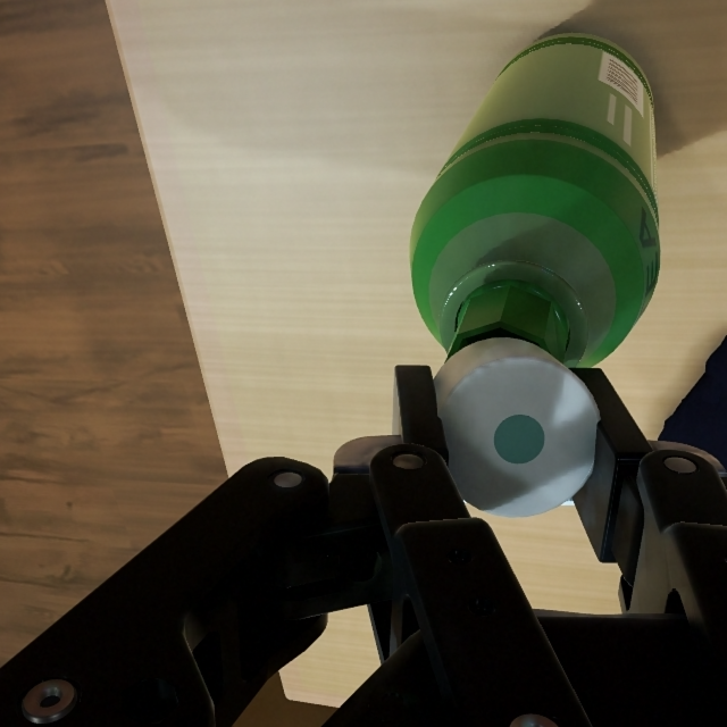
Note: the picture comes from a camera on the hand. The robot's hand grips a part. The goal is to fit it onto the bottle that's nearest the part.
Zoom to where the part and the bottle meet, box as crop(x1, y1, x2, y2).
crop(320, 190, 640, 510)
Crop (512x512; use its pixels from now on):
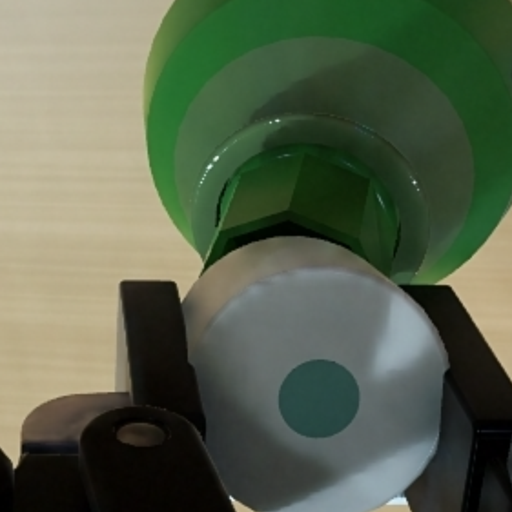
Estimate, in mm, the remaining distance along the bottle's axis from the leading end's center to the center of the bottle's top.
9.8 mm
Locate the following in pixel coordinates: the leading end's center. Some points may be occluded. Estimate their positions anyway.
[286, 352]
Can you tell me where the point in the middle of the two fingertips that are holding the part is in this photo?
[277, 352]
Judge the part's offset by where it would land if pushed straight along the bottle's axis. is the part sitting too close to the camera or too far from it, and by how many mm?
too far from the camera, 2.4 mm
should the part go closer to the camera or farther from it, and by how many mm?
closer to the camera, 2.4 mm
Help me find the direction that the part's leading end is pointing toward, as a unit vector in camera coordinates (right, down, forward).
[-0.01, -0.19, 0.98]
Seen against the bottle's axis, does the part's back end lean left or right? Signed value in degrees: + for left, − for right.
-13
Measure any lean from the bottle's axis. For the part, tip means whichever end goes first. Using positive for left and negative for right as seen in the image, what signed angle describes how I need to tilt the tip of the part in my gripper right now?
-13°
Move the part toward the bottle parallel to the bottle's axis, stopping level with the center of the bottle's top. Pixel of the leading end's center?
[297, 311]
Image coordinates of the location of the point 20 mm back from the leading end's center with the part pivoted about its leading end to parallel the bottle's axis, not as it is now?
[262, 450]
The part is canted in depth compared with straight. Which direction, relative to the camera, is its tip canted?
Away from the camera
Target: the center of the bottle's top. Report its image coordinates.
[288, 293]
